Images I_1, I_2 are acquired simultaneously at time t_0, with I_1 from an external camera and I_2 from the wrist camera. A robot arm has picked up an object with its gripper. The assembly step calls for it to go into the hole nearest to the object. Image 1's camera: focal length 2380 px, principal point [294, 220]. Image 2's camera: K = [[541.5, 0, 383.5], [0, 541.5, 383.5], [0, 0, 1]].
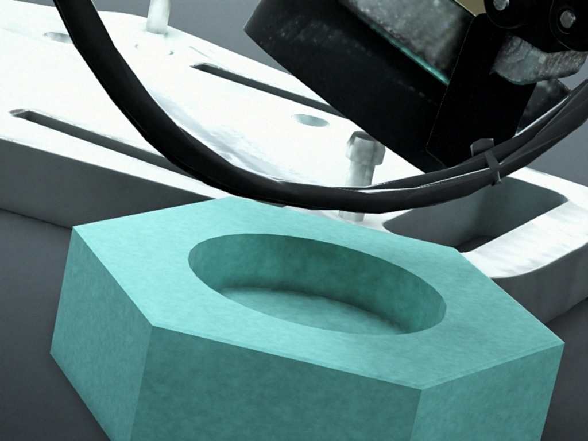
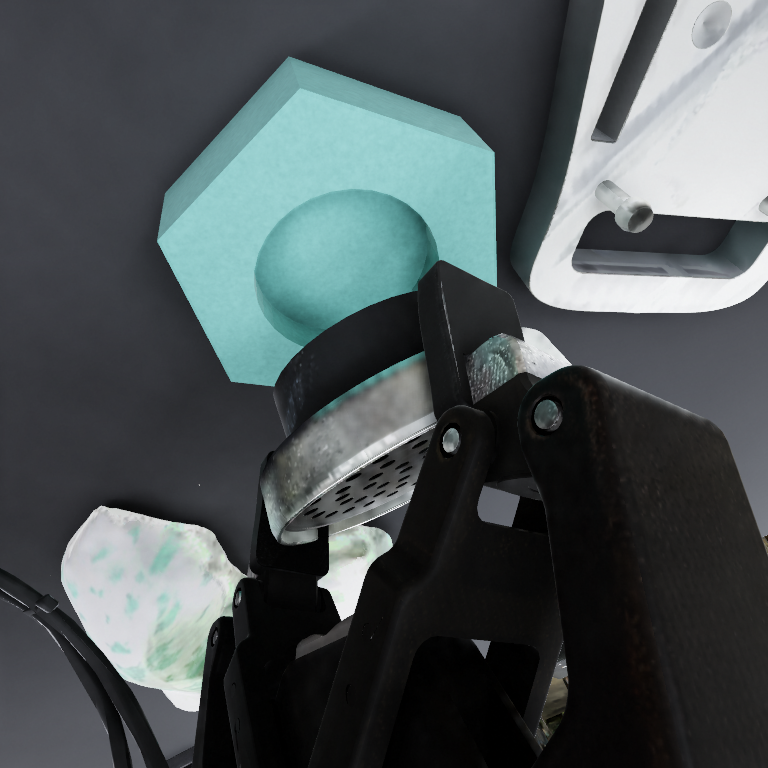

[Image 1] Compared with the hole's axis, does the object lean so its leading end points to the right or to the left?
left
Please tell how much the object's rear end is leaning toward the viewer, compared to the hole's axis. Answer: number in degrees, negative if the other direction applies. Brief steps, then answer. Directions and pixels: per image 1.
If it were straight, the object would be seen about 75° from end-on
It's seen about 87° from end-on
Its rear end leans 87 - 75 = 12° away from the viewer, so its leading end points toward the viewer
Answer: -12
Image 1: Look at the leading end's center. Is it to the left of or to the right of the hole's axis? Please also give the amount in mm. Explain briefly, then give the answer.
Leading end at [342, 105], hole at [317, 282]
Gap along the axis ≈ 46.4 mm
Pushed straight in, it lands at [304, 279]
Its miss has a component of 12.9 px to the left
Scale that way ≈ 3.97 px/mm
Offset = 12.9 / 3.97 = 3.2 mm
Answer: left, 3.2 mm
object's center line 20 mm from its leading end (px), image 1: [391, 40]
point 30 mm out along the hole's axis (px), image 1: [341, 170]
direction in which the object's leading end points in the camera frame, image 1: [-0.60, 0.79, 0.11]
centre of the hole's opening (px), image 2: [349, 280]
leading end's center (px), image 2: [371, 357]
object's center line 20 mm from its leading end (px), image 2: [403, 414]
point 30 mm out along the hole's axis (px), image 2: [364, 331]
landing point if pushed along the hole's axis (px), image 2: [346, 272]
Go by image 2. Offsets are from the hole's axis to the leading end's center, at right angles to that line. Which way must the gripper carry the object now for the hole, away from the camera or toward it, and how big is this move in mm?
Away from the camera, 3.2 mm.
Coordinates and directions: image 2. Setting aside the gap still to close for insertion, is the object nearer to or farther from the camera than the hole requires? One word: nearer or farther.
nearer
